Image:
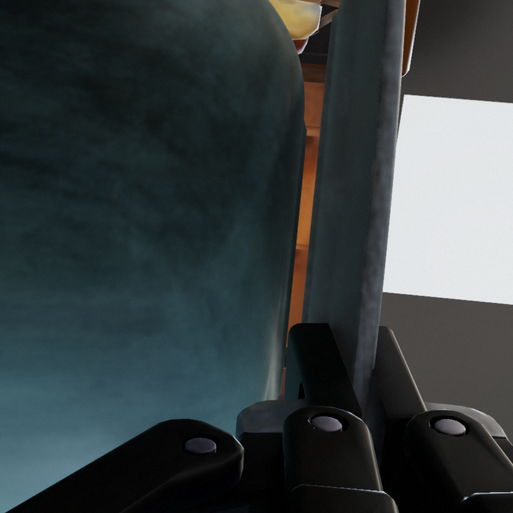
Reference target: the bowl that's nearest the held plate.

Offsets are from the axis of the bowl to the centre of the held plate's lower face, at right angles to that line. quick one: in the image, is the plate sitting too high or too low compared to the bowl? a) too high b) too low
a
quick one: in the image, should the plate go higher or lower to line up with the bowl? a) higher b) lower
b
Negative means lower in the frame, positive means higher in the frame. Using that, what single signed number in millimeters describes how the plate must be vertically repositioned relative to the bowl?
-1.2 mm
